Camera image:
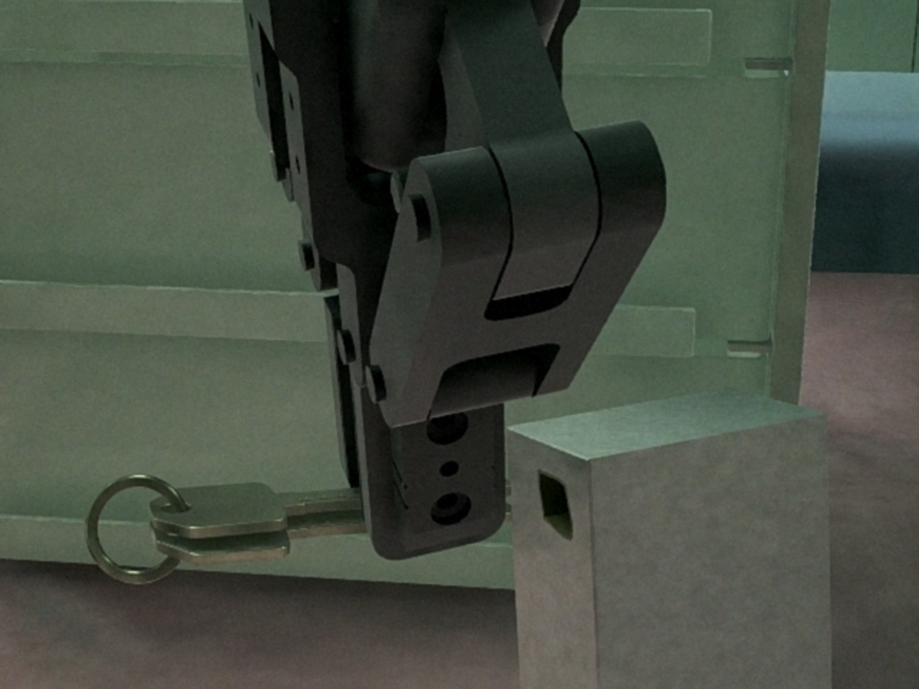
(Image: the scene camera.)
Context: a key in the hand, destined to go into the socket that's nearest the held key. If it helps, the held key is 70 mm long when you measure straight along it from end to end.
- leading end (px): (511, 498)
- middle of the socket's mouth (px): (555, 505)
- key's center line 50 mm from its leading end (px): (216, 522)
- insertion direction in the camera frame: [0.90, -0.13, 0.42]
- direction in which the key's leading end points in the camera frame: [0.95, -0.04, 0.31]

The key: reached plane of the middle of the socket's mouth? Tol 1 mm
no
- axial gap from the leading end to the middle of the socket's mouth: 8.2 mm
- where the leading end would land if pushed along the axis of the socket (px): (554, 489)
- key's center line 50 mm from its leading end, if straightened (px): (227, 554)

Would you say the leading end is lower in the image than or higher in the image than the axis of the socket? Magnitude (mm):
higher, 2.6 mm

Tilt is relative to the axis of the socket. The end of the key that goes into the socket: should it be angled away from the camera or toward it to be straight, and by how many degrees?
Away from the camera, 6°

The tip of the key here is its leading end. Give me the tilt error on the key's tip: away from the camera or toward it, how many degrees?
Toward the camera, 6°

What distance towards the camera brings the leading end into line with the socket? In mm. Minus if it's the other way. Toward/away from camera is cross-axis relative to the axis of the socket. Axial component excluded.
-0.7

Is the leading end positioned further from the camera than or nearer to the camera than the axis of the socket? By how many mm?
nearer, 0.7 mm
